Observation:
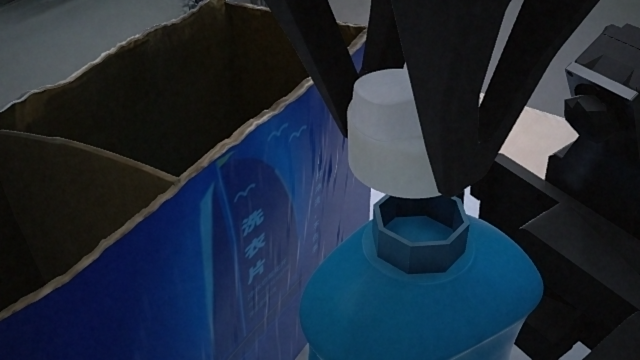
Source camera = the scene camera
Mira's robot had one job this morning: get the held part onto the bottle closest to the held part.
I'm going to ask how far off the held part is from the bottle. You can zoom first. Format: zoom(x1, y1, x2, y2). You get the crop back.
zoom(280, 70, 520, 310)
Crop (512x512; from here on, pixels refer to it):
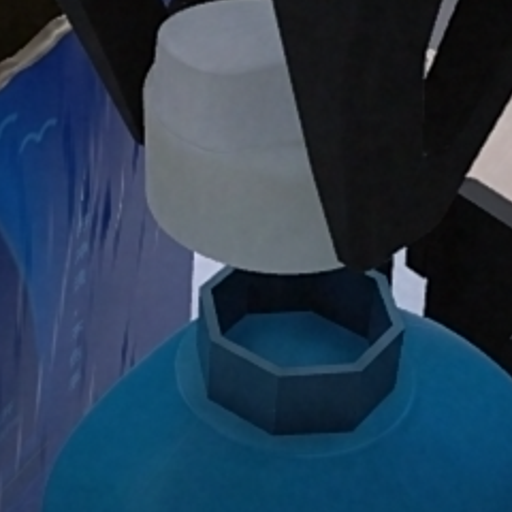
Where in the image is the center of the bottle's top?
(300,307)
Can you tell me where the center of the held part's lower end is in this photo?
(278,189)
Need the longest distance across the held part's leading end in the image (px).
267 px
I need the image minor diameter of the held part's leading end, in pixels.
156 px
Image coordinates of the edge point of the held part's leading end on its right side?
(414,200)
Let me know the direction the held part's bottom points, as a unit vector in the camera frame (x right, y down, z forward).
[0.02, 0.79, 0.61]
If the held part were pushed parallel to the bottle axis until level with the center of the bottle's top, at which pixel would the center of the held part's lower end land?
(267,314)
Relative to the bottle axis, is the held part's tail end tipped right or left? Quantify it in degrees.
left, 1°
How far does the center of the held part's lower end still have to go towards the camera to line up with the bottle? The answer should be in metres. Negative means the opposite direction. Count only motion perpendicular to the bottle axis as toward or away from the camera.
-0.0021
